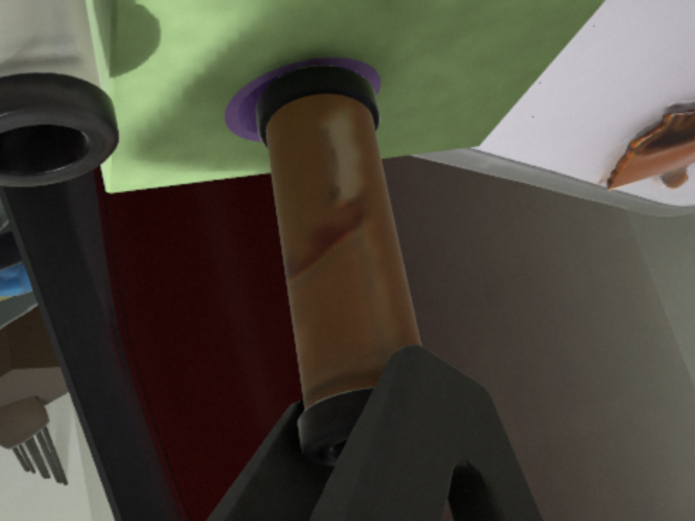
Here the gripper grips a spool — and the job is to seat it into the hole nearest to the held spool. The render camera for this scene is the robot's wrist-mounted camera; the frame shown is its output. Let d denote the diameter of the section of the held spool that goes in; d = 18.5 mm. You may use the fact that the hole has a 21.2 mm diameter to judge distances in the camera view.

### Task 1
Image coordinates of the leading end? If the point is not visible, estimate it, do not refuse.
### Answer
(316, 104)
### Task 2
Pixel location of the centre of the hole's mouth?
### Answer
(303, 103)
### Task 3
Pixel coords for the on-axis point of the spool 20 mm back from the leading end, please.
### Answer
(331, 215)
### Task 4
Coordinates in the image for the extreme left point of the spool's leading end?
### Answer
(256, 115)
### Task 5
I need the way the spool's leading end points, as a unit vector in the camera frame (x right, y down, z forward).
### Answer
[-0.12, -0.88, 0.46]
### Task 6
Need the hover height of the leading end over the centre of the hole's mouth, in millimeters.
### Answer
2.9
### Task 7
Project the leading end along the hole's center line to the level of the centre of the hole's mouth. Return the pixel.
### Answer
(311, 87)
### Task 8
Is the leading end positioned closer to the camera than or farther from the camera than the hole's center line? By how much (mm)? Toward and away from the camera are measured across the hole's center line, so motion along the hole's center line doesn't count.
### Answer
4.1 mm closer
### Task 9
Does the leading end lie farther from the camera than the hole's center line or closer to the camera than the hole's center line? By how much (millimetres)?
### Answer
4.1 mm closer
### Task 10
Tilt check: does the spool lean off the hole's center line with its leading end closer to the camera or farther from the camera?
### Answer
Farther
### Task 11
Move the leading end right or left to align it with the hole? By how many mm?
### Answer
1.8 mm left
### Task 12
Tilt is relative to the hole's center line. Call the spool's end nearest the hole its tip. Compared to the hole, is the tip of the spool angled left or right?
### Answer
Right.
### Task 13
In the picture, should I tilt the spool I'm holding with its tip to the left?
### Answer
Yes
